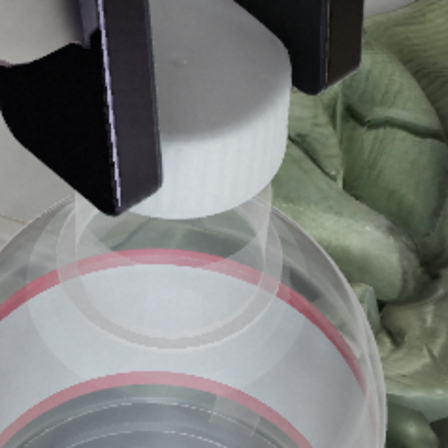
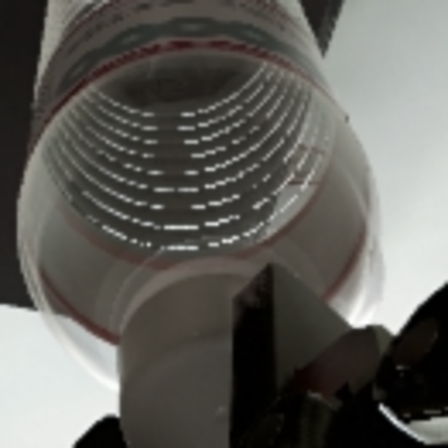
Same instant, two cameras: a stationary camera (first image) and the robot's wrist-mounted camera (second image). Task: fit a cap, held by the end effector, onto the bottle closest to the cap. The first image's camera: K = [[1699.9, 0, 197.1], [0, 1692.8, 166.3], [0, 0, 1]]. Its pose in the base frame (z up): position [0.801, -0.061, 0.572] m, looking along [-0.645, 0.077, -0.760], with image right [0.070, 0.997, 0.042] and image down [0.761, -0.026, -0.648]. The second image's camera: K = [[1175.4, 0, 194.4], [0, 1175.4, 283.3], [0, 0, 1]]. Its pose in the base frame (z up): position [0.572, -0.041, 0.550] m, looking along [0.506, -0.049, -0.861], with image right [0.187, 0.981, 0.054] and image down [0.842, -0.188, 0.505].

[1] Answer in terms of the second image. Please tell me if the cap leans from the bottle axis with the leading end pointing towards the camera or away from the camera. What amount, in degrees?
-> 1 degree away
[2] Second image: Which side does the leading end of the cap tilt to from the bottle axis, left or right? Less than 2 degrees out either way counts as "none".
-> none
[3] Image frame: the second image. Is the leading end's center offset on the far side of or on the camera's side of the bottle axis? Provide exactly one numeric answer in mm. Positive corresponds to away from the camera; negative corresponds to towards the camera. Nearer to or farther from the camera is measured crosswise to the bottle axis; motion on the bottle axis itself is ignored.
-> -7
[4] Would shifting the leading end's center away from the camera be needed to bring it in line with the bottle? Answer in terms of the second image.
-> yes
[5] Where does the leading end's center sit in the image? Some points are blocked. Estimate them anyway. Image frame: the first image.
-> (174, 132)
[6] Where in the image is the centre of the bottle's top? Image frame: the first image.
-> (170, 252)
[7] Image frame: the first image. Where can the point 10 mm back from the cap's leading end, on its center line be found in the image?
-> (177, 75)
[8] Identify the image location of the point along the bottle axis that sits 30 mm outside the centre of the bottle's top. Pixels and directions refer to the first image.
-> (177, 91)
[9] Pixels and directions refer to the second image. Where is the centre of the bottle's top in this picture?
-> (214, 343)
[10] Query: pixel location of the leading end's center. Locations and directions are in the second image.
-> (216, 360)
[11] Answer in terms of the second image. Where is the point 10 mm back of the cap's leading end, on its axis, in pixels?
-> (221, 402)
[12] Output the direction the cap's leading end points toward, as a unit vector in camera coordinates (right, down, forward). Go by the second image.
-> [-0.05, -0.50, 0.87]
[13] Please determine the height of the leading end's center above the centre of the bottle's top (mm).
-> 15
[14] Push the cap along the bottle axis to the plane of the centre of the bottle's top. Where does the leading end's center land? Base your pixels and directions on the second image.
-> (209, 303)
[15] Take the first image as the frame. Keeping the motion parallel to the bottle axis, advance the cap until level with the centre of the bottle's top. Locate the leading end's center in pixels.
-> (171, 208)
